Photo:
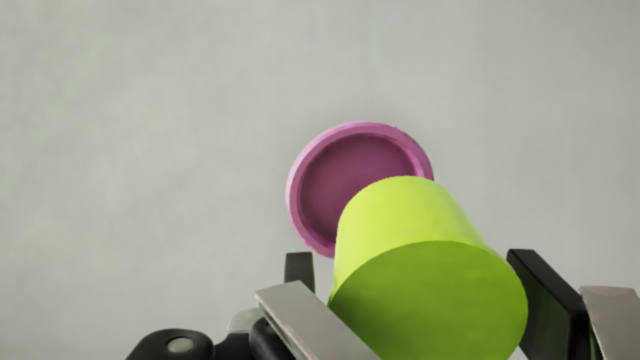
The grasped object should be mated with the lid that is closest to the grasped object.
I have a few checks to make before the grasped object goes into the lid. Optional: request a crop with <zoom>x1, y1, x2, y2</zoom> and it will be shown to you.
<zoom>180, 20, 520, 360</zoom>
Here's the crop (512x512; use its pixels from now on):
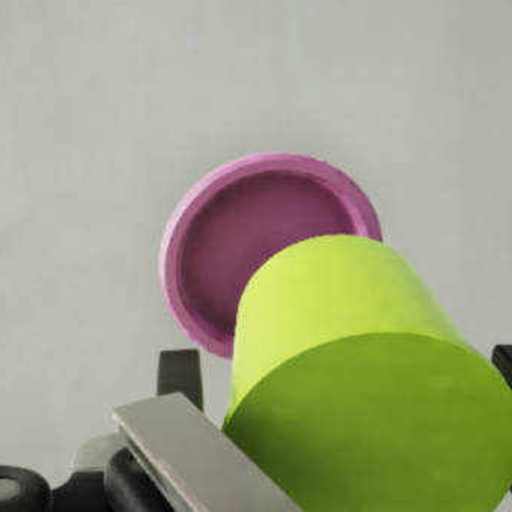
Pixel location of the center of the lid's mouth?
(273, 262)
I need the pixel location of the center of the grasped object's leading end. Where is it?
(331, 313)
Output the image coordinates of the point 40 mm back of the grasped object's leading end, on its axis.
(374, 431)
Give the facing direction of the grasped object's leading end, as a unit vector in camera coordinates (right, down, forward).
[-0.06, -0.40, 0.91]
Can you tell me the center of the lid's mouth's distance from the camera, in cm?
20.8 cm
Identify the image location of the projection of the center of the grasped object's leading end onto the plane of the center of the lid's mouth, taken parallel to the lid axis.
(303, 280)
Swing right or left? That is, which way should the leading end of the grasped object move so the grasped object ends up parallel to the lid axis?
Left
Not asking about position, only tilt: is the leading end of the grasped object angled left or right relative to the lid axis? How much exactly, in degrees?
Right, 4°
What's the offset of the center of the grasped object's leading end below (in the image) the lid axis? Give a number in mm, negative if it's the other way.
4
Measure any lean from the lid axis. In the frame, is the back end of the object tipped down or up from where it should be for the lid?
down
